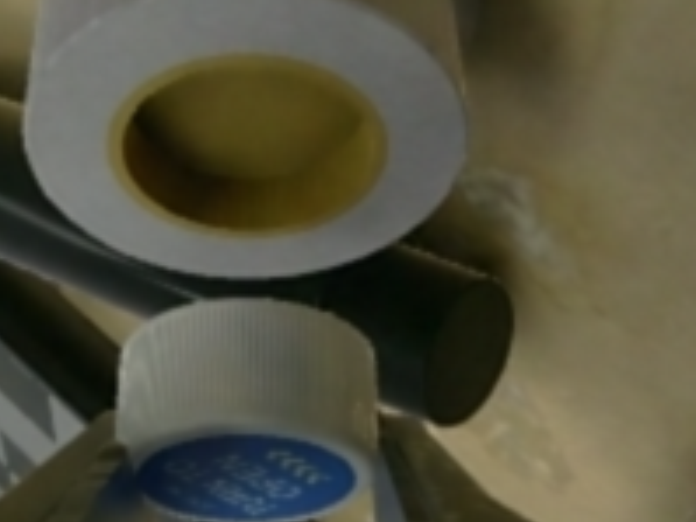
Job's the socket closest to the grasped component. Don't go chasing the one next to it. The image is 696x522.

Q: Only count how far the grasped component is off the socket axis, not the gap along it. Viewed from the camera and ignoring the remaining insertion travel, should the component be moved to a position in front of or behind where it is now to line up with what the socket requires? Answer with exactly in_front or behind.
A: in_front

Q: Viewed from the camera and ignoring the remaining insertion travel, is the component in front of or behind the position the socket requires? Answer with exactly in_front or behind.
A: behind

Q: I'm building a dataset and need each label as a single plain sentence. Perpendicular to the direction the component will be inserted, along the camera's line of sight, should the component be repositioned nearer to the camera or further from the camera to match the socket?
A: It should be repositioned nearer to the camera.

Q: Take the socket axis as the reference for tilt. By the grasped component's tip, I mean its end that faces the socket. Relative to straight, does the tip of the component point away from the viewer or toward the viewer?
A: toward

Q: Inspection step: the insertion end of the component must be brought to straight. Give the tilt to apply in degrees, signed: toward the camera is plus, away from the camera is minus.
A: -2°
